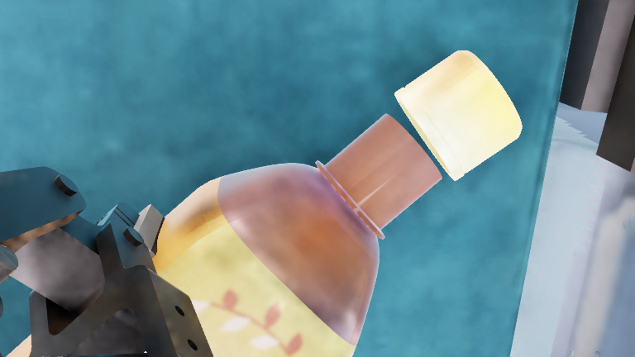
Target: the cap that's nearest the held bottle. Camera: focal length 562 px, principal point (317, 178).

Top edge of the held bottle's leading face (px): (385, 113)

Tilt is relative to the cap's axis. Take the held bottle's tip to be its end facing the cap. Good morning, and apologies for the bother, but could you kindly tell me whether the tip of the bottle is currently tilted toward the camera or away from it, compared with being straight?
Away

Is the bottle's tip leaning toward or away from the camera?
It's leaning away from the camera.

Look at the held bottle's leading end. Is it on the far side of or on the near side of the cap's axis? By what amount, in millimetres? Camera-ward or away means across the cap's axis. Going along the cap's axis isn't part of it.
Hard to tell from this view: probably between 15 mm to the near side and 11 mm to the far side. I'd look again from closer, or from another side.
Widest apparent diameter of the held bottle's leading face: 86 px
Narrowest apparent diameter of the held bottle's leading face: 10 px

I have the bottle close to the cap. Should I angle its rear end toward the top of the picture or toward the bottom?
Top

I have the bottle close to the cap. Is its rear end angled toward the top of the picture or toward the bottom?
Bottom
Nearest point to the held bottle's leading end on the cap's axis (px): (412, 144)
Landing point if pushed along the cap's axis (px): (425, 137)
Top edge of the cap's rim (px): (398, 100)
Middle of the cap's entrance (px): (424, 137)
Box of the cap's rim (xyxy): [399, 100, 450, 173]
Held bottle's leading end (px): (413, 145)
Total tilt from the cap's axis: 8.5 degrees
